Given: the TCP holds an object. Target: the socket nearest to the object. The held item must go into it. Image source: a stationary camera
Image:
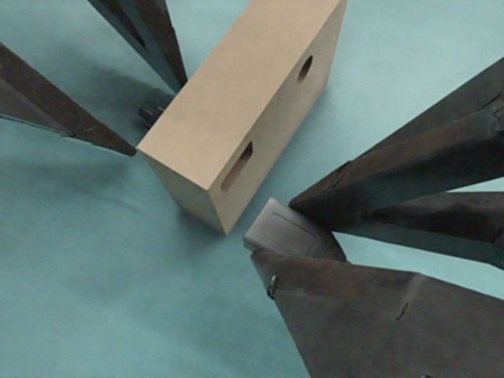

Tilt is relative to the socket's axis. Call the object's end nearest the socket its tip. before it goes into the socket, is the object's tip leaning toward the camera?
no
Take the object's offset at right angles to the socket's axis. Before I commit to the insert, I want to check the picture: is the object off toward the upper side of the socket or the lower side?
It's off toward the lower side in the picture.
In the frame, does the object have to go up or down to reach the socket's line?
It has to go up in the frame.
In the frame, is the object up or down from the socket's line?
It's down from the line in the frame.
